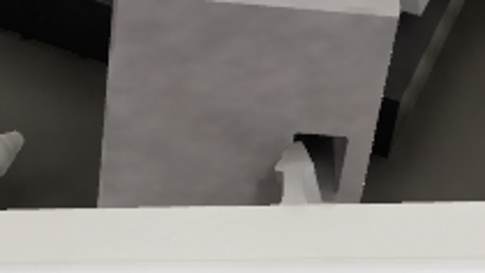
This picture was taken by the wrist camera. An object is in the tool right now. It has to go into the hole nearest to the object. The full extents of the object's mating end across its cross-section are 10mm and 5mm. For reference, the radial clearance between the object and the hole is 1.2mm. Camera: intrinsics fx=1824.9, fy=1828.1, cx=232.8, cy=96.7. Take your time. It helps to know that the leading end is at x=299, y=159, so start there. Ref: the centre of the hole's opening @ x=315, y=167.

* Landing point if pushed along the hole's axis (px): x=299, y=156
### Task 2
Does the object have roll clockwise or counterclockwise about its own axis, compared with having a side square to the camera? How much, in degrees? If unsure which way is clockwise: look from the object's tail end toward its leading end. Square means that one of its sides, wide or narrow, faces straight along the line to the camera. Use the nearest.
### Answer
Counterclockwise, 10°
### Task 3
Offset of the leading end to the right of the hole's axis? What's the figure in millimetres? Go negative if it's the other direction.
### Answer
-2.1
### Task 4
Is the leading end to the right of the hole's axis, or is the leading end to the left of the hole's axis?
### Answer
Left
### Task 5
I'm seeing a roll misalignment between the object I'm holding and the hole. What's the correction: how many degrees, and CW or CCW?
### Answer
17° CW
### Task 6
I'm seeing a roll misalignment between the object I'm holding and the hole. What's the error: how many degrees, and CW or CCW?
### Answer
17° CCW
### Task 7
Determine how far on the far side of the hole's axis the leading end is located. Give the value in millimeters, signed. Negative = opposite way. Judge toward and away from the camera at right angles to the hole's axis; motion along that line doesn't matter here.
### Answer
-2.2
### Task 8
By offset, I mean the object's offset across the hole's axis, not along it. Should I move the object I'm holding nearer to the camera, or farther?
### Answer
I should move it farther.
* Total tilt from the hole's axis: 1°
